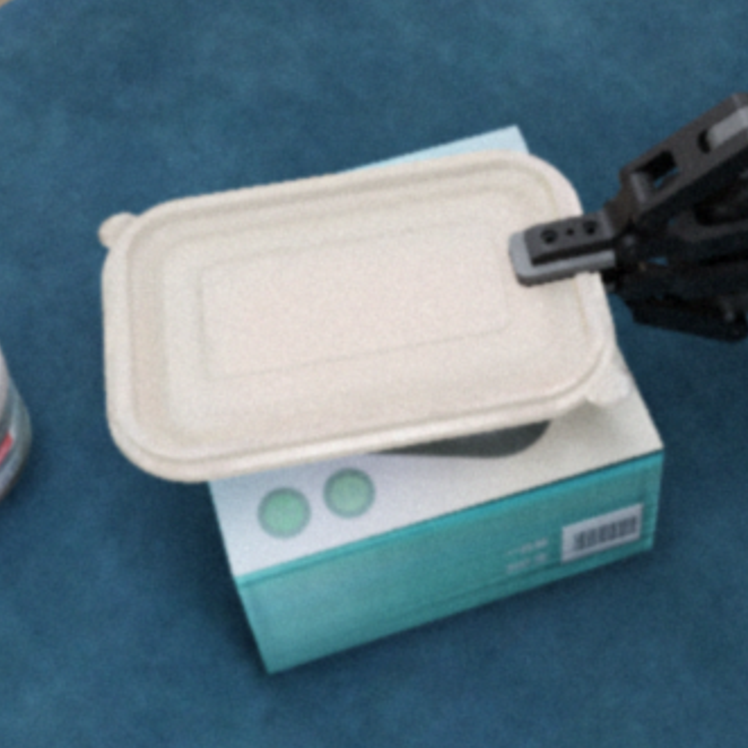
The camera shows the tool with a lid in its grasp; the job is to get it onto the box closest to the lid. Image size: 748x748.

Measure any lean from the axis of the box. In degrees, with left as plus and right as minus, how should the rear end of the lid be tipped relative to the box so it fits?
-2°
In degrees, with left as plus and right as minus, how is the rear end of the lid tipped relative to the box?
+2°
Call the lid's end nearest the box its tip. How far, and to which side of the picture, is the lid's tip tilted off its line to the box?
2° to the right
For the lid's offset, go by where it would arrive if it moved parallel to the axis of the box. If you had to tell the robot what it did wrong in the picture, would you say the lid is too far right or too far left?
I'd say it's too far left.
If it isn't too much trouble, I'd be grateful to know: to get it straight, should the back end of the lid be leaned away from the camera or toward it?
Toward
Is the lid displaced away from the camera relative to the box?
No
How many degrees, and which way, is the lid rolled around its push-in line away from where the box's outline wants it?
9° clockwise.
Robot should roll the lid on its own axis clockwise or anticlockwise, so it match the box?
anticlockwise
